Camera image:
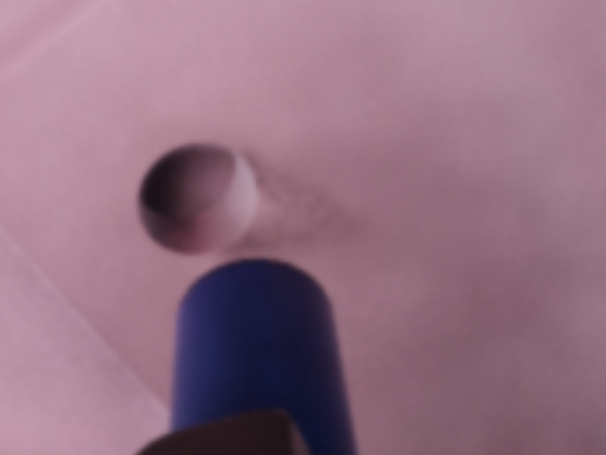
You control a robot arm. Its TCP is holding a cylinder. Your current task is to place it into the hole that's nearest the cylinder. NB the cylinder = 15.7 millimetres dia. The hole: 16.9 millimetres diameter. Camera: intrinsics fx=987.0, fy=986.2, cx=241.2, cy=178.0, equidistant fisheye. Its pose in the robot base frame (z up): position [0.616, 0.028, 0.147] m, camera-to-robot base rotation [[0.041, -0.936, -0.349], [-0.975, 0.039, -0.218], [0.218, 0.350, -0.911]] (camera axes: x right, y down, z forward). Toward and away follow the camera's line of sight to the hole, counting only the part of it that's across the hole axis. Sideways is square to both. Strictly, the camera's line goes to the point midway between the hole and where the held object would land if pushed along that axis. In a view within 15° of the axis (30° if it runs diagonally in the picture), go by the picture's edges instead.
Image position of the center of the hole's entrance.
(198, 200)
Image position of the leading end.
(254, 323)
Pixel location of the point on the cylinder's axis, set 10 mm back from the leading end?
(258, 386)
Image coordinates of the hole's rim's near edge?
(173, 149)
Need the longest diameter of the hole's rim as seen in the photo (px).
119
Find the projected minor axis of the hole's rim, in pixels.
107
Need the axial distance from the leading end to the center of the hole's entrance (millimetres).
44.4
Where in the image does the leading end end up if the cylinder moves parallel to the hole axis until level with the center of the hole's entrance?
(181, 169)
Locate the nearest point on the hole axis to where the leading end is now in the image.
(276, 362)
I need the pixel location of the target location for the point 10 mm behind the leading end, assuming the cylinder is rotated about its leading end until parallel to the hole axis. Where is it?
(280, 376)
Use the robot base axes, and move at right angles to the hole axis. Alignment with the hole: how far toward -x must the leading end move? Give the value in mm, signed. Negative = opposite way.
4.7
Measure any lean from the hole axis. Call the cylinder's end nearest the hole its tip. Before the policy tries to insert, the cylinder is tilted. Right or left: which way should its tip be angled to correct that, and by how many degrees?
Left, 13 degrees
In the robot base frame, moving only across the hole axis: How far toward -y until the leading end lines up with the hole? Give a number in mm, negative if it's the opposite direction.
2.5
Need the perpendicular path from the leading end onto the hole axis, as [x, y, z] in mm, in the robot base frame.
[-4.7, -2.5, 0.0]
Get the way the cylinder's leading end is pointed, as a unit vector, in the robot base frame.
[0.10, -0.19, -0.98]
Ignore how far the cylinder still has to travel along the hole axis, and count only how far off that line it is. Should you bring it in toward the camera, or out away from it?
Out away from it
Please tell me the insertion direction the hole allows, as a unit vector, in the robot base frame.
[0.00, 0.00, -1.00]
